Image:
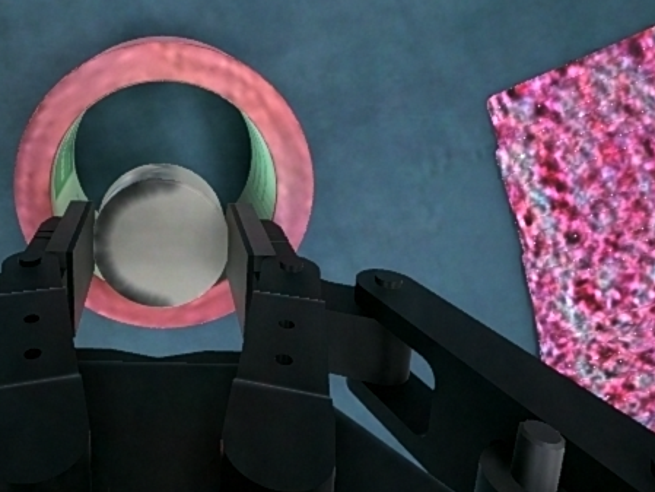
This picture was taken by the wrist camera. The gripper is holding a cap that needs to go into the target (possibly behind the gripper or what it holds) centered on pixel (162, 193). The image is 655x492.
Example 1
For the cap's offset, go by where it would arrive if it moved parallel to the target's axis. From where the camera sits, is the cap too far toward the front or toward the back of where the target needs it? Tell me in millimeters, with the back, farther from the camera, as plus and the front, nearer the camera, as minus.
+8.3 mm

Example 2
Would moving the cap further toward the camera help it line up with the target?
Yes

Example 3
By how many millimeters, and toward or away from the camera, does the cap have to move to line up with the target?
8.3 mm toward the camera.
